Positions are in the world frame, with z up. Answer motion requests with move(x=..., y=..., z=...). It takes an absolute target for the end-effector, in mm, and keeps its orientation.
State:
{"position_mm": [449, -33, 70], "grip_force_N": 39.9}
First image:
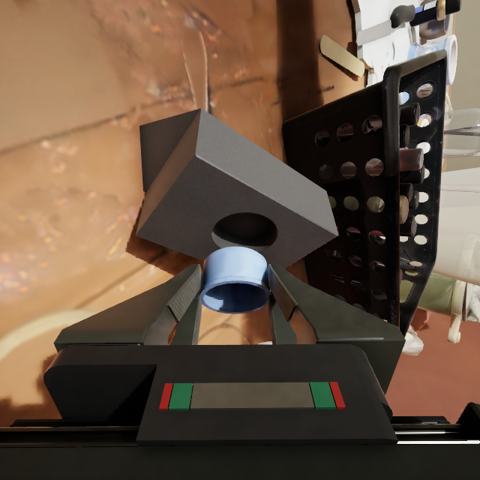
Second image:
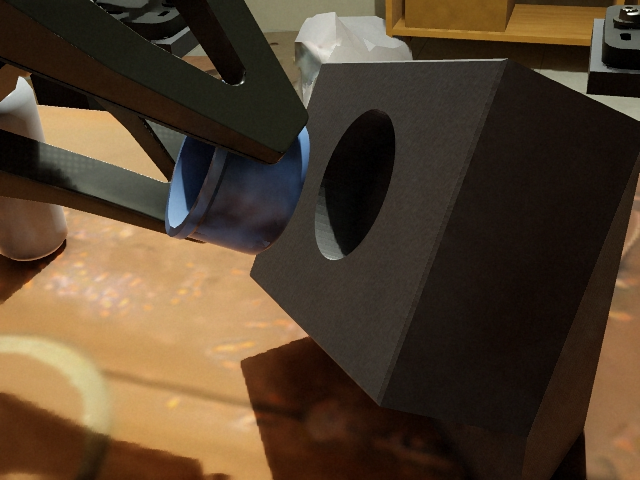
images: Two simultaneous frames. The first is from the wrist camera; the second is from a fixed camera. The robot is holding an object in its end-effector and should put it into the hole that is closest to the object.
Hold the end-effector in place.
move(x=449, y=-33, z=70)
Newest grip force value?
39.9 N
